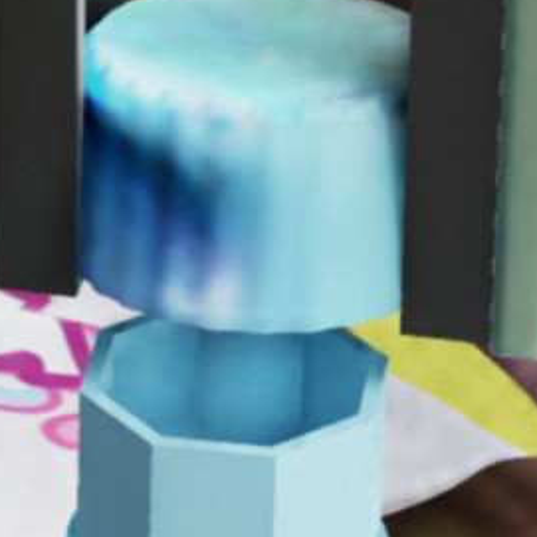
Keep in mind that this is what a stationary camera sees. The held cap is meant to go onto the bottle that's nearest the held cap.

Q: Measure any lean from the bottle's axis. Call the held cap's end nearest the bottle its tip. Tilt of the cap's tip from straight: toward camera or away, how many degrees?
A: Toward, 7°
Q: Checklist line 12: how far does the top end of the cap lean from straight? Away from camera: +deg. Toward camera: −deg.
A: 7°
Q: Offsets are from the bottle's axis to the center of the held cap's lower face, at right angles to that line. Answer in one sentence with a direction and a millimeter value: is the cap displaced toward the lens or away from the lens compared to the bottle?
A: It is displaced 8.2 mm away from the lens.
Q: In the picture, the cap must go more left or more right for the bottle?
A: More left
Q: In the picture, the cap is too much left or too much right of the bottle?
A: Too much right
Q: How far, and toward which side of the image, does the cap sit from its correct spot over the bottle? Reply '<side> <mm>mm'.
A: right 1.4mm
